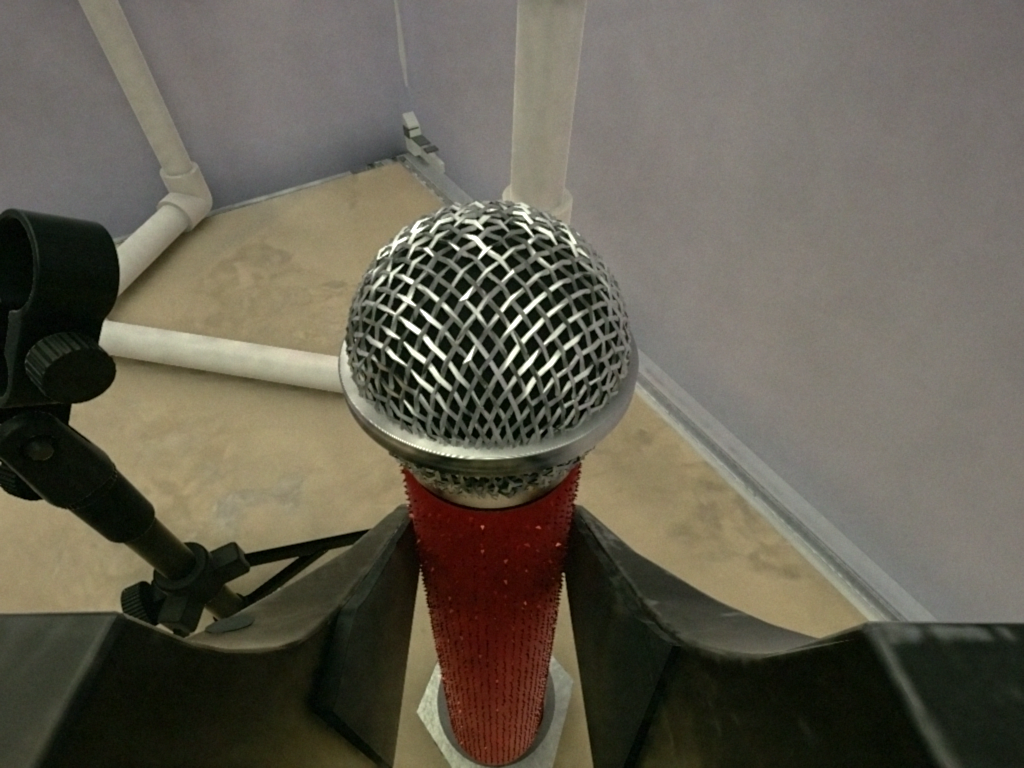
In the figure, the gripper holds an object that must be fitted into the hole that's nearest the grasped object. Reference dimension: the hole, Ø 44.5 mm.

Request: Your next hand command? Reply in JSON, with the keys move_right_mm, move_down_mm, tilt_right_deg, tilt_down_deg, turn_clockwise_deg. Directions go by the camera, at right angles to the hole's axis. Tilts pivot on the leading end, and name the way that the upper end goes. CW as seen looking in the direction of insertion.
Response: {"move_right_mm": 0.1, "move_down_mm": -7.6, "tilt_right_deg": 0, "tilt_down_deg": 6, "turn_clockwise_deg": 0}
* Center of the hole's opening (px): (496,696)
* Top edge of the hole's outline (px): (497,643)
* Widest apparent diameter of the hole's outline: 112 px
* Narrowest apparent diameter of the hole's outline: 99 px
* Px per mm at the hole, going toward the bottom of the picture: 2.5
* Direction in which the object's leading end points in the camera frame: [-0.02, 0.73, 0.69]
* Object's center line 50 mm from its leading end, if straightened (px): (493,688)
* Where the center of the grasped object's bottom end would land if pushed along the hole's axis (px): (495,715)
